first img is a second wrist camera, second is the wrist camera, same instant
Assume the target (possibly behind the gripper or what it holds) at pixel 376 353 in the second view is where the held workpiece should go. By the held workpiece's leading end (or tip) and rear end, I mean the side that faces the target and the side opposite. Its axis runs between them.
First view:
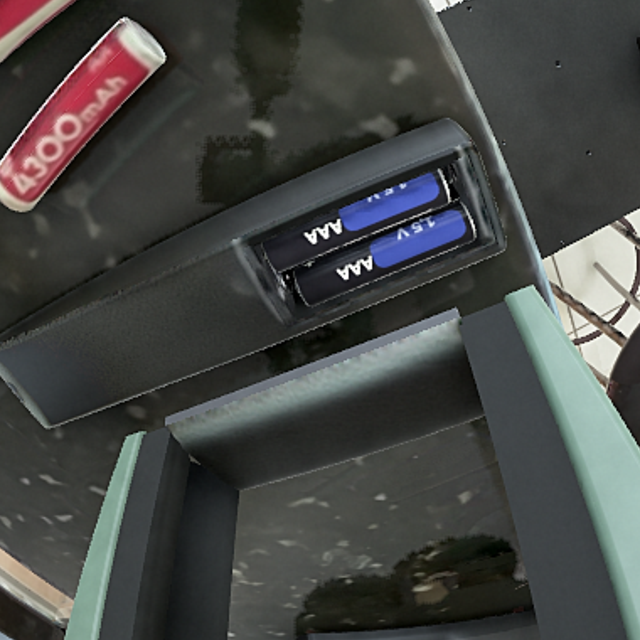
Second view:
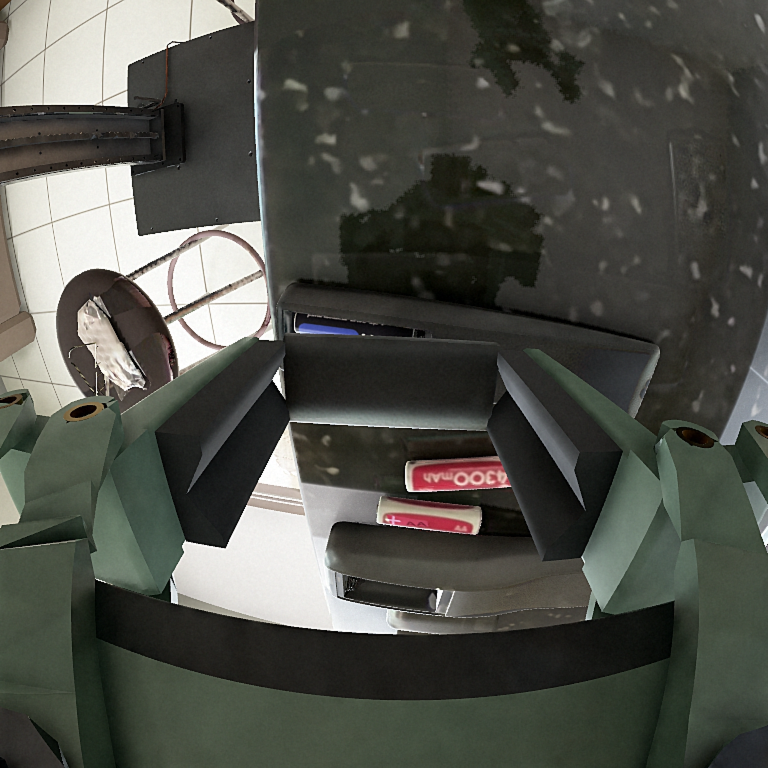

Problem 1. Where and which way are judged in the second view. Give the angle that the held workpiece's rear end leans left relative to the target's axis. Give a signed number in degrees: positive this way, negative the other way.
-4
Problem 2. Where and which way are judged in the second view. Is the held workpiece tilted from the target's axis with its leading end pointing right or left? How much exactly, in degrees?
left, 4 deg
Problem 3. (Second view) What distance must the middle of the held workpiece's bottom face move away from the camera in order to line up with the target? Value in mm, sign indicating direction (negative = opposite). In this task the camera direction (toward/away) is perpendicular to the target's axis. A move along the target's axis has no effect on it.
12
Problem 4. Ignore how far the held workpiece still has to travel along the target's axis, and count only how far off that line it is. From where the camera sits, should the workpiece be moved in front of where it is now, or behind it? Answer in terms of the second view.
behind
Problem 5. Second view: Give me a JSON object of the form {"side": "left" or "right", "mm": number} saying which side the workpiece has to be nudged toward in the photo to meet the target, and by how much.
{"side": "left", "mm": 7}
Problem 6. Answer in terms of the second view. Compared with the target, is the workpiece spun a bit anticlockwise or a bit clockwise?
anticlockwise
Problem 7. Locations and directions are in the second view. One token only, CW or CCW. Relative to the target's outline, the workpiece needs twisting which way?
CW
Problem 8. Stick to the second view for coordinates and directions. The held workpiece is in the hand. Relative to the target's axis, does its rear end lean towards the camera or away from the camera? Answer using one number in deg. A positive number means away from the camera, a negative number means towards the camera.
-10
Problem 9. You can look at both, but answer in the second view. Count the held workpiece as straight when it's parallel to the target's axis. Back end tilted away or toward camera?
toward
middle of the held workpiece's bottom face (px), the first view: (329, 413)
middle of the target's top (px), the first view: (339, 260)
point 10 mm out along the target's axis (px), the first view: (342, 279)
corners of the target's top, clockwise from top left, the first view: (161, 274), (477, 138), (511, 252), (221, 369)
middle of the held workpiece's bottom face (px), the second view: (390, 382)
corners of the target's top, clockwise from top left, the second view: (275, 301), (492, 332), (475, 404), (277, 372)
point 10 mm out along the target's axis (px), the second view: (371, 365)
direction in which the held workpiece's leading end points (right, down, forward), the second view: [0.03, -0.37, 0.93]
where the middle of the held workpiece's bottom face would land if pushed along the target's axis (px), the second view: (405, 330)
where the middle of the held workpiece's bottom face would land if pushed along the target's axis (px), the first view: (320, 311)
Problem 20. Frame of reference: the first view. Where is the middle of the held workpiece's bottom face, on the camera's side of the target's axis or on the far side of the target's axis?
far side
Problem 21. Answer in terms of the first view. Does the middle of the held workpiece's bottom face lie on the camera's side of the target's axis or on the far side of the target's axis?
far side
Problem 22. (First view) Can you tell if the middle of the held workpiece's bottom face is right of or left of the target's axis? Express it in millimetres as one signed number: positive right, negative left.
-5
